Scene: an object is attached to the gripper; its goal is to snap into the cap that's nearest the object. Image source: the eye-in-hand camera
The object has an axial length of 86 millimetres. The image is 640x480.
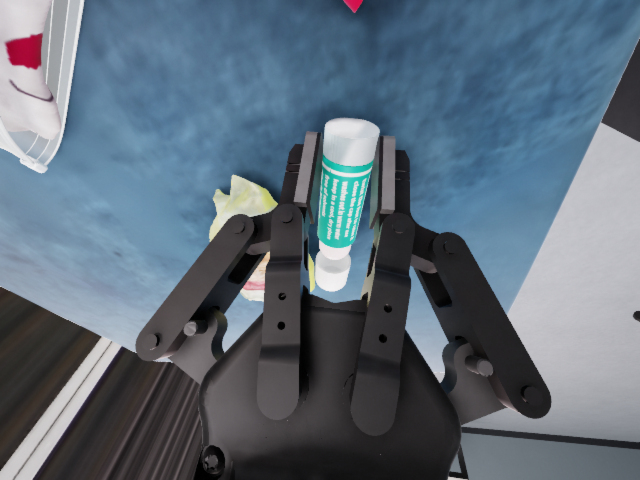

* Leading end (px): (334,250)
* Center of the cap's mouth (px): (333,259)
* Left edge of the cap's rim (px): (318,257)
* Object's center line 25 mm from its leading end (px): (337,224)
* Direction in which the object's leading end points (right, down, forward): [-0.06, 0.70, 0.72]
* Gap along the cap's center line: 8.2 mm
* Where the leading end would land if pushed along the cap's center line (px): (333,257)
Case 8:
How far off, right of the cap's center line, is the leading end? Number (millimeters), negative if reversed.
-0.3
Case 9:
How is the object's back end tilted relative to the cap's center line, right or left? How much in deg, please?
1 deg right
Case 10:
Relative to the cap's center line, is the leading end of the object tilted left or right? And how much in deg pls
1 deg left
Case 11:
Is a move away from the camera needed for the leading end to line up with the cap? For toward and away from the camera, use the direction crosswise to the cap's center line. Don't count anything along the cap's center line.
No
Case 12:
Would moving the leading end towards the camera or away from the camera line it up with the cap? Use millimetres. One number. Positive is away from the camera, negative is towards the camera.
-1.9
